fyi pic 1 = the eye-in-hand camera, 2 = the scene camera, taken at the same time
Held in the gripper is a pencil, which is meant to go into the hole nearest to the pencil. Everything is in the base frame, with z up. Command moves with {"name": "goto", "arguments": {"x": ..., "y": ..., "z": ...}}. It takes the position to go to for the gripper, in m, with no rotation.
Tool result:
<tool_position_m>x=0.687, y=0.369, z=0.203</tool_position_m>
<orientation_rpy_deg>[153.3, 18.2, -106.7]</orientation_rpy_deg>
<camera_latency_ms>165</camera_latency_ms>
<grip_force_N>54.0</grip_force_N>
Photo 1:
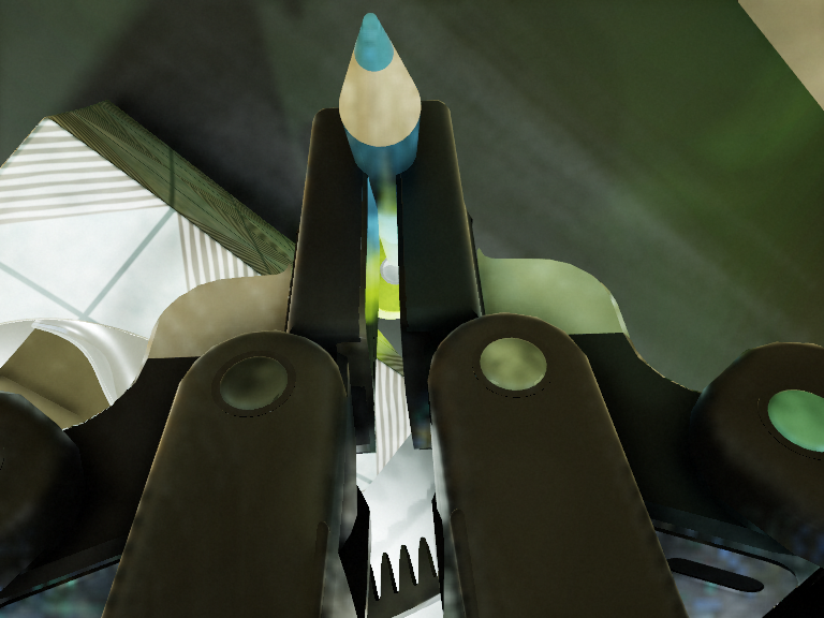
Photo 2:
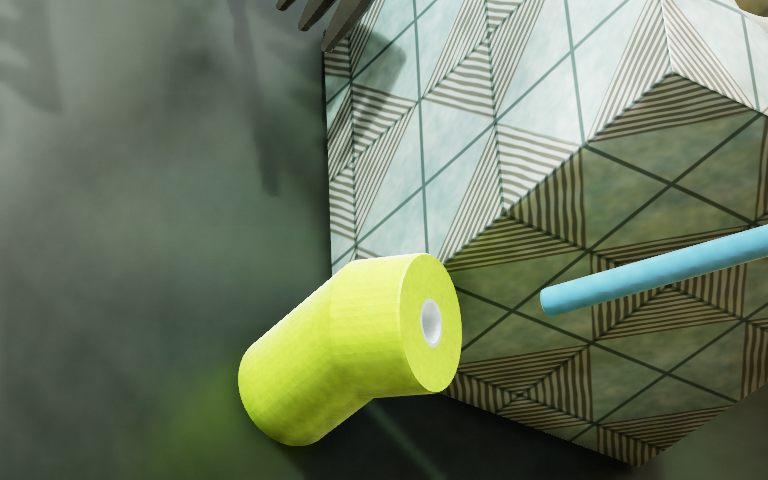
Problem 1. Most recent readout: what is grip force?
54.0 N

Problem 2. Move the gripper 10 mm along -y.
{"name": "goto", "arguments": {"x": 0.687, "y": 0.359, "z": 0.203}}
